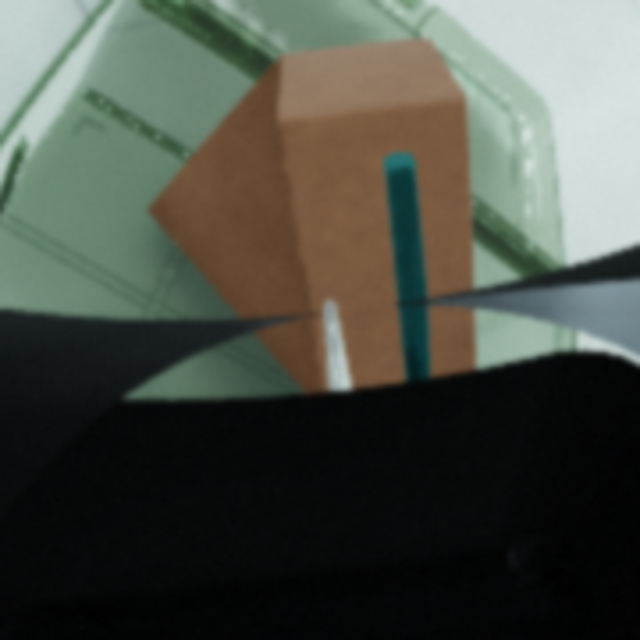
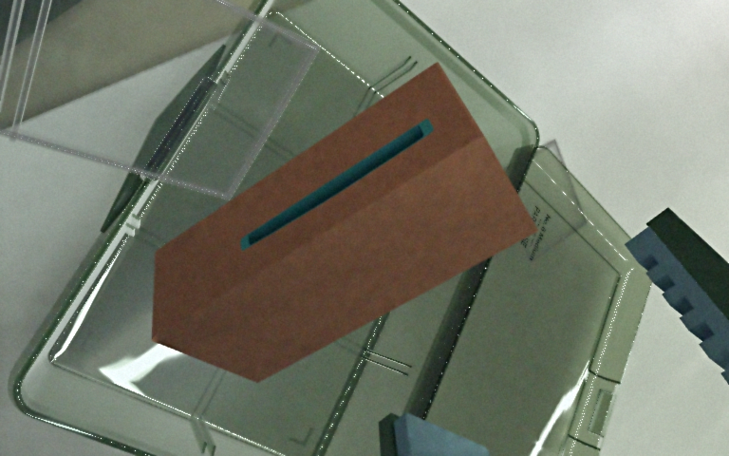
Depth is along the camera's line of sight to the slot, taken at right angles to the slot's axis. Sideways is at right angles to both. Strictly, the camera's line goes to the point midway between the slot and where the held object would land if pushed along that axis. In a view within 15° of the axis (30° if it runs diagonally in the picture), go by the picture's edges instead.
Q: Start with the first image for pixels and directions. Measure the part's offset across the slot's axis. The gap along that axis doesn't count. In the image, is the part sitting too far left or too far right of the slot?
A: Left

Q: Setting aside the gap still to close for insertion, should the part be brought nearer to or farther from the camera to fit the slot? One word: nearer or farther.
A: nearer

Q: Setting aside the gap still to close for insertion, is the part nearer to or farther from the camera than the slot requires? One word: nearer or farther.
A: farther

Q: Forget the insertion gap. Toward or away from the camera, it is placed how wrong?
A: Too far away from the camera

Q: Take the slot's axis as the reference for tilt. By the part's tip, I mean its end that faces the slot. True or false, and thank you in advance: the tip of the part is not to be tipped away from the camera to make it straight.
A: False

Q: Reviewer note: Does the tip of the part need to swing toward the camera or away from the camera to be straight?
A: The tip needs to swing 24.3° away from the camera.
